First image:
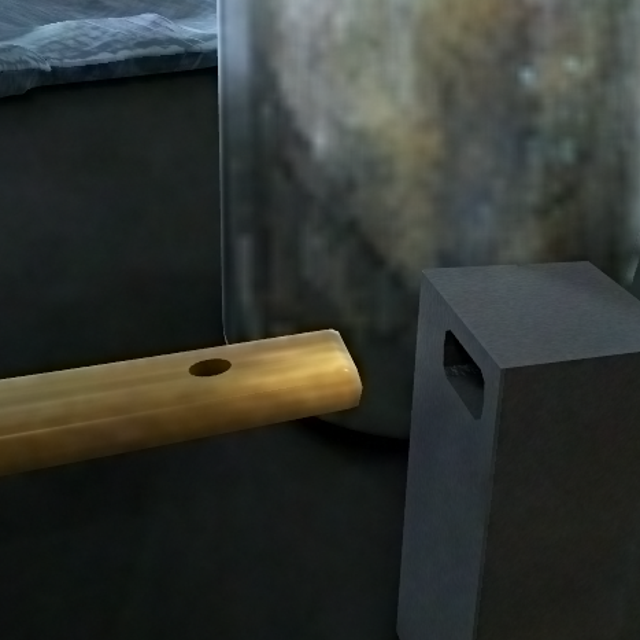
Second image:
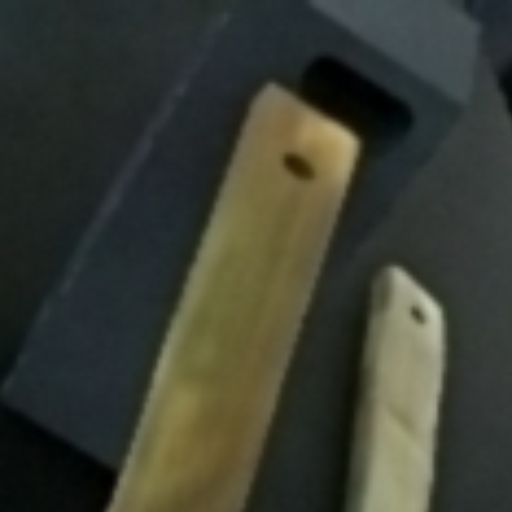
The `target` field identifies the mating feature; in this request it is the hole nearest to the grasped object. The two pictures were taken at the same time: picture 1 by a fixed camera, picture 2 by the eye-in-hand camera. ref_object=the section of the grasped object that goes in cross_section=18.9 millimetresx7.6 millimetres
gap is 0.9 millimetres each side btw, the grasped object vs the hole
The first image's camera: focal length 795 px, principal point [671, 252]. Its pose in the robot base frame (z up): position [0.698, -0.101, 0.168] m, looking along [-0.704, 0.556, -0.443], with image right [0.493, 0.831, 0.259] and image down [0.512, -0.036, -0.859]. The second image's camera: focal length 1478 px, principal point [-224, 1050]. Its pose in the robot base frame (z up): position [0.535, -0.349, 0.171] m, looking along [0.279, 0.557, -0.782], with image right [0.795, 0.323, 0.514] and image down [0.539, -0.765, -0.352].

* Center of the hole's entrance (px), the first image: [462, 373]
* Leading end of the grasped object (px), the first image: [351, 365]
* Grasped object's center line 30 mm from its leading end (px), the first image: [134, 400]
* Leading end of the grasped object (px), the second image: [305, 125]
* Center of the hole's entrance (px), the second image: [352, 108]
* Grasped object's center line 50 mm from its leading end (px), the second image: [249, 290]
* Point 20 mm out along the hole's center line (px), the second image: [339, 159]
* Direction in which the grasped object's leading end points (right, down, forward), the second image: [0.34, -0.79, 0.50]
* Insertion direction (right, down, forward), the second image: [0.32, -0.77, 0.56]
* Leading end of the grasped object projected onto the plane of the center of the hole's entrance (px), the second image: [317, 84]
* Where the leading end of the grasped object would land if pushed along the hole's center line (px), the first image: [449, 354]

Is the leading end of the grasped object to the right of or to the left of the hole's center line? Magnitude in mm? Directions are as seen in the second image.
Left, 6.6 mm

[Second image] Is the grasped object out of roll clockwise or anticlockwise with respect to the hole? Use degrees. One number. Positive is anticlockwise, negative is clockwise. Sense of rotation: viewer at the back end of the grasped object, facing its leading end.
+1

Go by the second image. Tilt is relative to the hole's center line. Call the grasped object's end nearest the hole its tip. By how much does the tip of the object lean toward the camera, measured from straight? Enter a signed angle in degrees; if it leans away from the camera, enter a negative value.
4°

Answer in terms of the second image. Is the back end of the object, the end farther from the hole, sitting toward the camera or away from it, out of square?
Away from it

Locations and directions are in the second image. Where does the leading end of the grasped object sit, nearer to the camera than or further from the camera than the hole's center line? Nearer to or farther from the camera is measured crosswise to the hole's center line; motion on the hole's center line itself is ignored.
Nearer

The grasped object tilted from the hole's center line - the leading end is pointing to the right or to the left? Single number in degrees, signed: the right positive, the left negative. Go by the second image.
+1

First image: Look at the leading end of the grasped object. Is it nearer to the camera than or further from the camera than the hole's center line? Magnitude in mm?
Further, 6.2 mm

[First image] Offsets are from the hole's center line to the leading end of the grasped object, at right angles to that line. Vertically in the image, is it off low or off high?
High

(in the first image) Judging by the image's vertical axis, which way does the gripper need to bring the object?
Down
